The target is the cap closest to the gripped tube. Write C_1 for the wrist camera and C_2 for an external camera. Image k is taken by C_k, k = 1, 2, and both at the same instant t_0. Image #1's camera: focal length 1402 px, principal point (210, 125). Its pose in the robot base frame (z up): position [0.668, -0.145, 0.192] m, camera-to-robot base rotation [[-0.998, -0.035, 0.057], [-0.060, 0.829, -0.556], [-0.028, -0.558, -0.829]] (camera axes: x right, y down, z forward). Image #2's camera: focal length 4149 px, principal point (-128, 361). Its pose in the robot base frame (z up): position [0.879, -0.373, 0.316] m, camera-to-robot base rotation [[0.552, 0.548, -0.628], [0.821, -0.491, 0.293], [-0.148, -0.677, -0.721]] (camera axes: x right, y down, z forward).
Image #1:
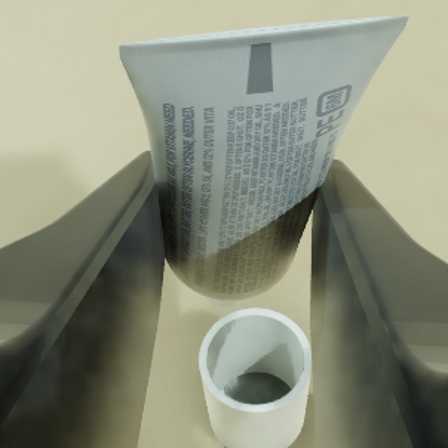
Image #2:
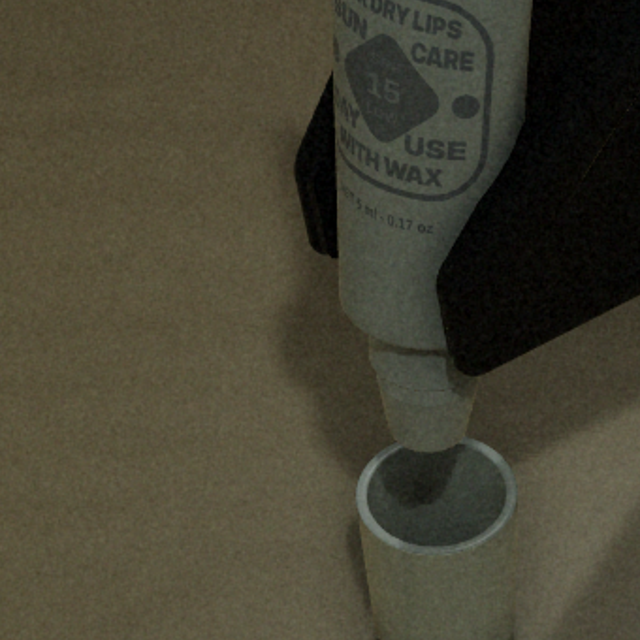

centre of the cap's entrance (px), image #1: (255, 359)
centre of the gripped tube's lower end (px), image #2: (427, 432)

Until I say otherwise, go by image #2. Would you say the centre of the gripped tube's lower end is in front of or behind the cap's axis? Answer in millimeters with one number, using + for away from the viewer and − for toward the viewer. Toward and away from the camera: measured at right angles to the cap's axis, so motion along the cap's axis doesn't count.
-5.5

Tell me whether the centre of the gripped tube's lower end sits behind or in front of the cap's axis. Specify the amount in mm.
5.5 mm in front
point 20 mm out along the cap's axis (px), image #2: (425, 347)
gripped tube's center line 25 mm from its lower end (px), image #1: (235, 206)
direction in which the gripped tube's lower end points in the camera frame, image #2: [0.08, 0.78, 0.62]
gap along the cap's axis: 14.7 mm
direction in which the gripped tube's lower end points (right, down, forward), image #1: [-0.05, 0.44, 0.90]

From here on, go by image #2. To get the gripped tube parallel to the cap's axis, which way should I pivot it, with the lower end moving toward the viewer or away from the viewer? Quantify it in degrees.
8° away

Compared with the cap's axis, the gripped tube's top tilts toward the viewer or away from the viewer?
away
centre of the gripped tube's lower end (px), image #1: (222, 282)
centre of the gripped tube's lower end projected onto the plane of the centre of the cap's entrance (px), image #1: (225, 333)
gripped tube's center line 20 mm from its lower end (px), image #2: (428, 255)
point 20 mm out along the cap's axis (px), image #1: (255, 289)
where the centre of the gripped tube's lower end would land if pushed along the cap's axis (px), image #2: (435, 538)
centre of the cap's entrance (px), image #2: (436, 493)
